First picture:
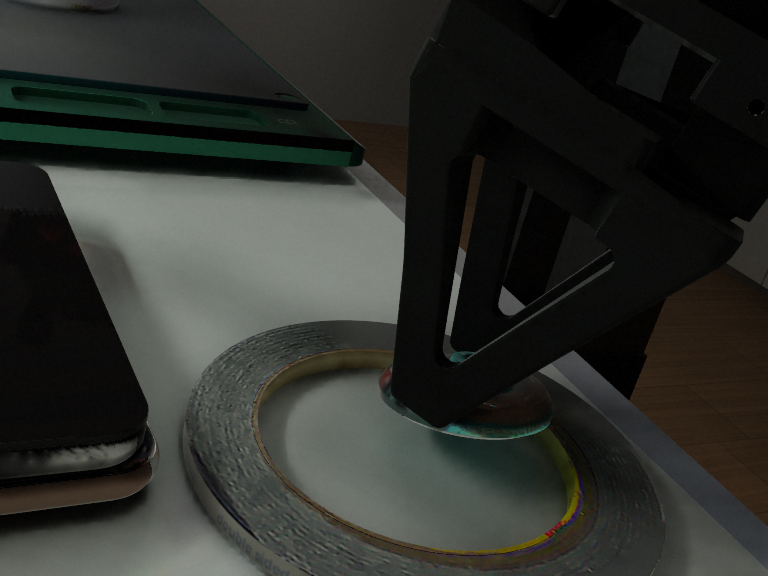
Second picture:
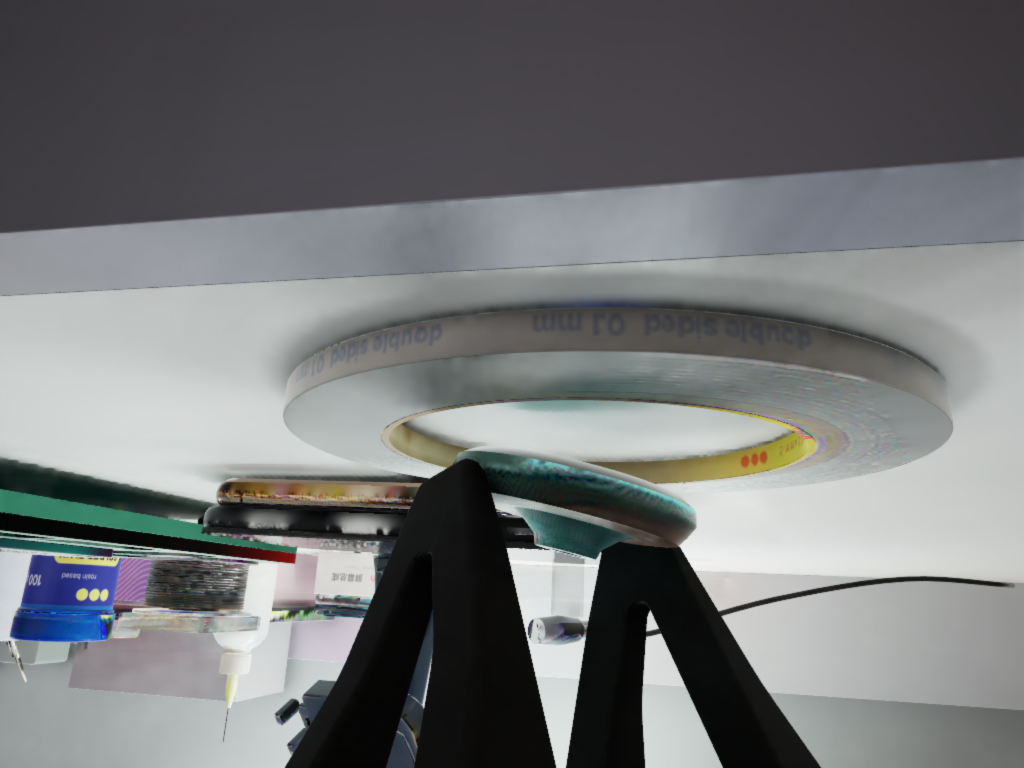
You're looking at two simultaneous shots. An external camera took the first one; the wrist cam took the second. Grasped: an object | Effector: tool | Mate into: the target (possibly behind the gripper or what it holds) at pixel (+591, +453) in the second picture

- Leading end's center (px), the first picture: (463, 409)
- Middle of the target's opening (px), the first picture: (417, 436)
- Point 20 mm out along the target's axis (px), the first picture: (438, 367)
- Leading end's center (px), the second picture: (577, 474)
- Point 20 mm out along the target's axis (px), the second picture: (590, 557)
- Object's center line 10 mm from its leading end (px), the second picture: (564, 529)
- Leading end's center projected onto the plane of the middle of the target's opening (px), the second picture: (577, 440)
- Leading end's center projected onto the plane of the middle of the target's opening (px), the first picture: (456, 429)
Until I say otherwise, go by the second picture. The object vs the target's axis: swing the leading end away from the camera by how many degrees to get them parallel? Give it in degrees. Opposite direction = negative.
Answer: 1.3
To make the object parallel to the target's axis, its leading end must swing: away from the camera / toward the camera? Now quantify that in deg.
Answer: Away, 1.3°
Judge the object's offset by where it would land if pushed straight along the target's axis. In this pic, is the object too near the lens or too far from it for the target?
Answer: Too near
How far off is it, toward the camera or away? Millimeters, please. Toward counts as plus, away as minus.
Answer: +12 mm
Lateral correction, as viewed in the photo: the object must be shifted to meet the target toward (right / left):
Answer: Right
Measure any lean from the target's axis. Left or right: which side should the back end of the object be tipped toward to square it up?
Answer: Right
